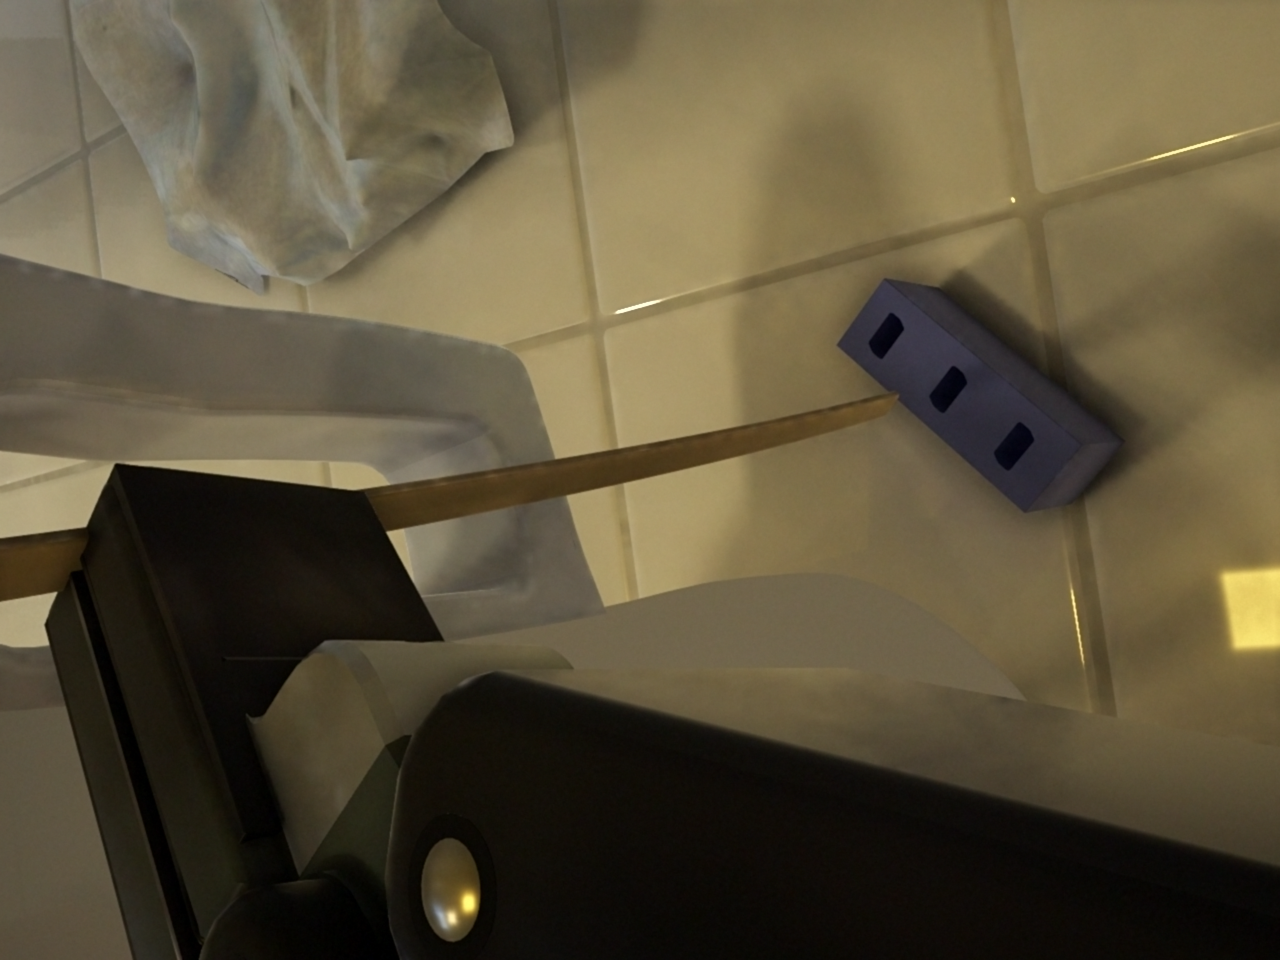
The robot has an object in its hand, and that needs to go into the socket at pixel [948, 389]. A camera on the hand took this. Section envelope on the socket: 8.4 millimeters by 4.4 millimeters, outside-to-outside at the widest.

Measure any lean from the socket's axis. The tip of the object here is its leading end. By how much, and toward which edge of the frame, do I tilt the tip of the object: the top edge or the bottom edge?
4° toward the bottom edge

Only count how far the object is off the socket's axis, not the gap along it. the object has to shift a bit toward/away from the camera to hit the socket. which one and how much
toward, 5.7 mm

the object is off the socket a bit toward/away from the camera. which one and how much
away, 5.7 mm

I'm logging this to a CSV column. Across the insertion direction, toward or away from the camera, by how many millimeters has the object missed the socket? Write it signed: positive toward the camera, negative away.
-5.7

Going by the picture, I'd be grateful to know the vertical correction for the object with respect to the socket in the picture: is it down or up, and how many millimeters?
Up, 2.7 mm

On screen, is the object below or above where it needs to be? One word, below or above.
below

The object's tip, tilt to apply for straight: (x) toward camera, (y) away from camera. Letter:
x

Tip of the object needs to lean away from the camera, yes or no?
No
